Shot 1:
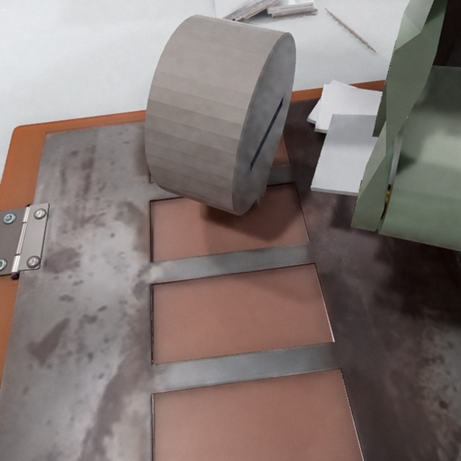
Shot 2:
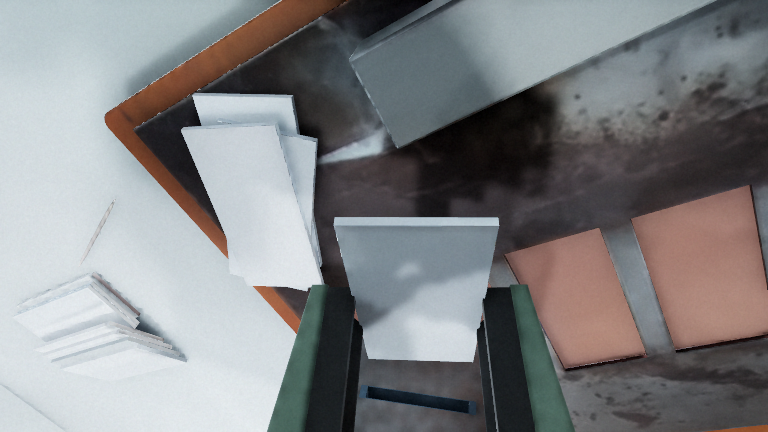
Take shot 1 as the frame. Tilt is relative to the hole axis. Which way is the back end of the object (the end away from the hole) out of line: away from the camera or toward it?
Toward it
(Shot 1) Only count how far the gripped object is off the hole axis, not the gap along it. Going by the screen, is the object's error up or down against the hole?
The error is down on the screen.
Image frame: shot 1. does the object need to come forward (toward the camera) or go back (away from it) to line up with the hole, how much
forward, 1.3 mm
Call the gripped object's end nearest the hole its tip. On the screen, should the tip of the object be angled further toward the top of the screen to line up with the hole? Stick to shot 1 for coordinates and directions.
Yes
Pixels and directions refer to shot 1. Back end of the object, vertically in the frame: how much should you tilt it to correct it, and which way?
11°, down
